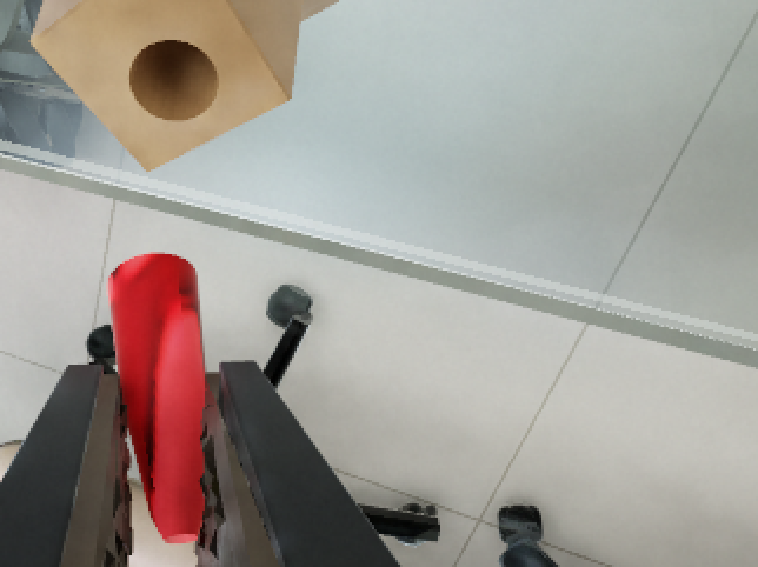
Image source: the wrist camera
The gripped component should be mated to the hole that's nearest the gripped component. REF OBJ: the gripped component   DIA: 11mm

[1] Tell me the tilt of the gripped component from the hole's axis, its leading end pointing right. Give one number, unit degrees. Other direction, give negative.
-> -14.1

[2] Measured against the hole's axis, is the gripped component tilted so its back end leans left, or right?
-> right

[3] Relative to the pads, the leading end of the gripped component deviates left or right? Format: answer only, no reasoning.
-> left

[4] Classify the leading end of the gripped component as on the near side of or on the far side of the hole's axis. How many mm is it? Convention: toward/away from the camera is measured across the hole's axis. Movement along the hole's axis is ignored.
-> far side, 1.0 mm

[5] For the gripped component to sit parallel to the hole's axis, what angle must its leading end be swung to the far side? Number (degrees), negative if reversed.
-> -2.5

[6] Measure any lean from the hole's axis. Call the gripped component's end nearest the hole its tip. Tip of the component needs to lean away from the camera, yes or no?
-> No

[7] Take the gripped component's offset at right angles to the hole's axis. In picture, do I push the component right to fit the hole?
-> No

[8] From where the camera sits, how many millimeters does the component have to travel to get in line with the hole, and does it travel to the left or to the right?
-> 2.5 mm, to the left
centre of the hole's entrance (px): (173, 82)
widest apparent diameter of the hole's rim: 90 px
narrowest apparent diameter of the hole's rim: 80 px
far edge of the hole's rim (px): (166, 120)
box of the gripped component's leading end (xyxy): [106, 252, 197, 310]
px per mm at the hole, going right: 7.3
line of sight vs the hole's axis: 38.8°
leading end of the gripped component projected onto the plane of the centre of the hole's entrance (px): (189, 93)
